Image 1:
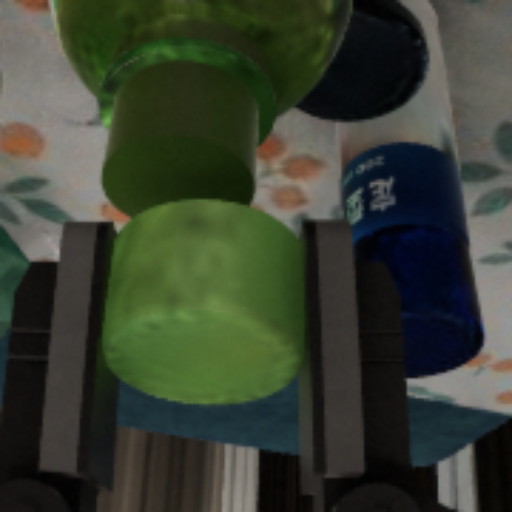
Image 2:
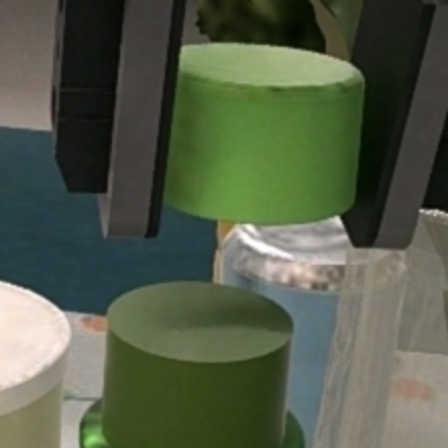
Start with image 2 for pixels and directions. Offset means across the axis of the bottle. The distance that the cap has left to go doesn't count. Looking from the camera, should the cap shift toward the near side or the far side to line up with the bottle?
Near side
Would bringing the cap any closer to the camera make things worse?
No
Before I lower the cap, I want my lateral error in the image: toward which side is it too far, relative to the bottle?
The right.
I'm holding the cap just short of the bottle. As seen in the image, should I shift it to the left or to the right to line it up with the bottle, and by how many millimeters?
To the left, 5 mm
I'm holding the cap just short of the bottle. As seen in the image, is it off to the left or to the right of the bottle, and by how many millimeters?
To the right, 5 mm
